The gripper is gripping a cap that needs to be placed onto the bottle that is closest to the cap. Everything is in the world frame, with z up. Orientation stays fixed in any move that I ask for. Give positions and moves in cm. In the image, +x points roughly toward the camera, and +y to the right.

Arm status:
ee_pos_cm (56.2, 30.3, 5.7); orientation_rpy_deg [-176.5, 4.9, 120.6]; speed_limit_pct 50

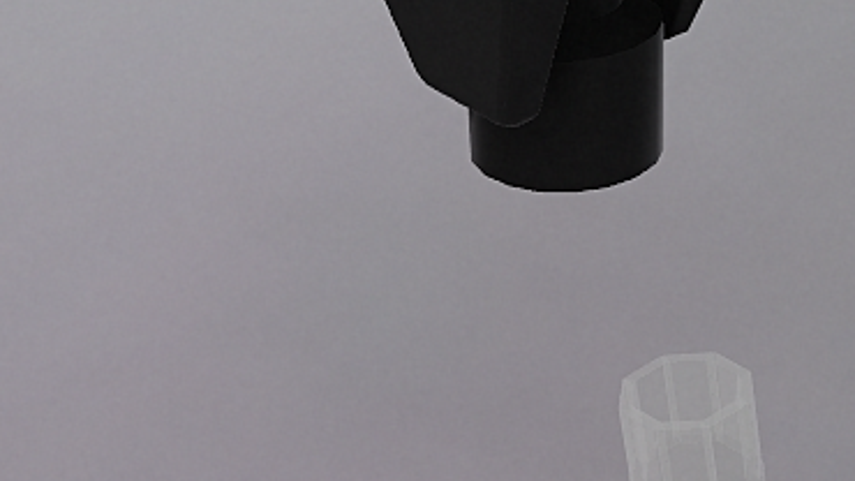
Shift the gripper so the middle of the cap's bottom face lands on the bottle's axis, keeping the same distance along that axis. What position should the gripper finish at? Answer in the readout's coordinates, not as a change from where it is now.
(56.3, 31.1, 5.7)
